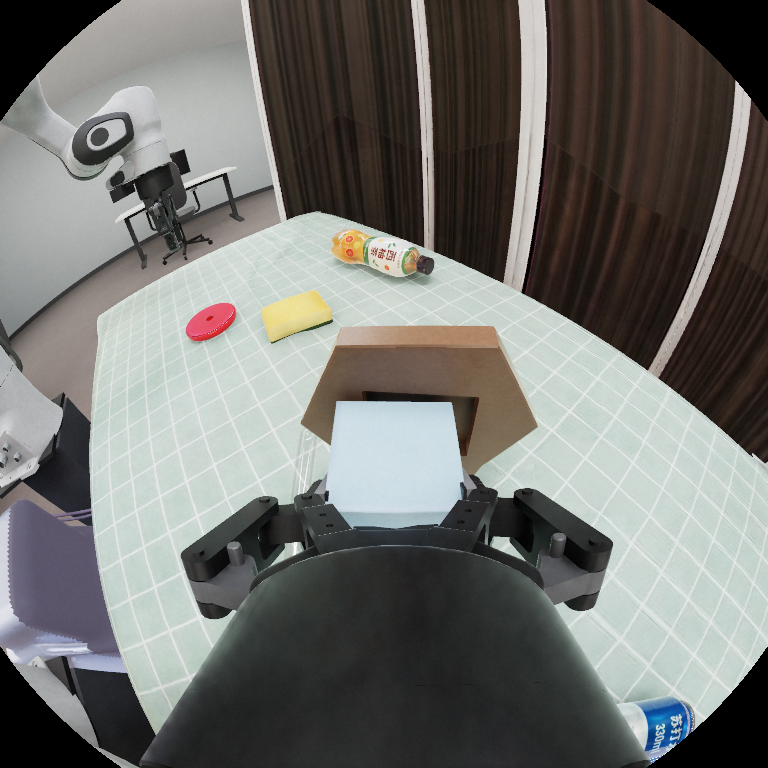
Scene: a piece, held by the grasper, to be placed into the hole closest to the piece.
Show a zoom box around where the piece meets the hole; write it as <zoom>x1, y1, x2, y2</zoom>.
<zoom>250, 290, 550, 590</zoom>
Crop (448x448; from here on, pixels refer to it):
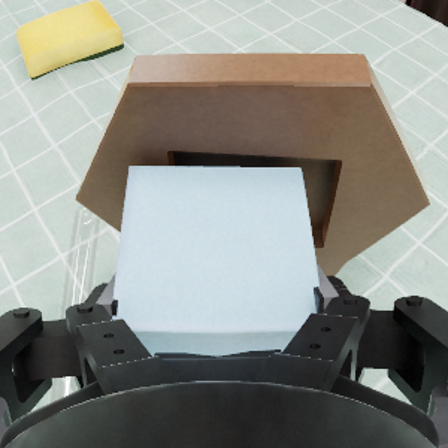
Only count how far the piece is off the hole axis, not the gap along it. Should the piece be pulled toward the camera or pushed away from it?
pulled
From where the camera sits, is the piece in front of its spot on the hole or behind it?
behind
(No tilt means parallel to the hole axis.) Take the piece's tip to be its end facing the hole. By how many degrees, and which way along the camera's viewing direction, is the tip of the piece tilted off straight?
3° away from the camera
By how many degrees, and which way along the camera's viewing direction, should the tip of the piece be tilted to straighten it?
3° toward the camera
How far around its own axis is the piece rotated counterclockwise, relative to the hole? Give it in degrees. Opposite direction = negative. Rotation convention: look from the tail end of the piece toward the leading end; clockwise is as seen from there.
-1
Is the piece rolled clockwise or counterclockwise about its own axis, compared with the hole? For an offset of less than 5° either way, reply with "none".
none
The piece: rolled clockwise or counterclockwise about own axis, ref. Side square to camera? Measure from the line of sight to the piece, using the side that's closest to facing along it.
counterclockwise
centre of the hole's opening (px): (251, 206)
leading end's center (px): (214, 216)
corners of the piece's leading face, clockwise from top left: (120, 164), (302, 157), (288, 255), (148, 260)
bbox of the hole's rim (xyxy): [157, 151, 344, 248]
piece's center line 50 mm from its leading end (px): (215, 321)
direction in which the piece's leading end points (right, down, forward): [0.01, -0.71, 0.71]
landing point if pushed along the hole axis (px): (215, 209)
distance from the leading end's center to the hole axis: 16.2 mm
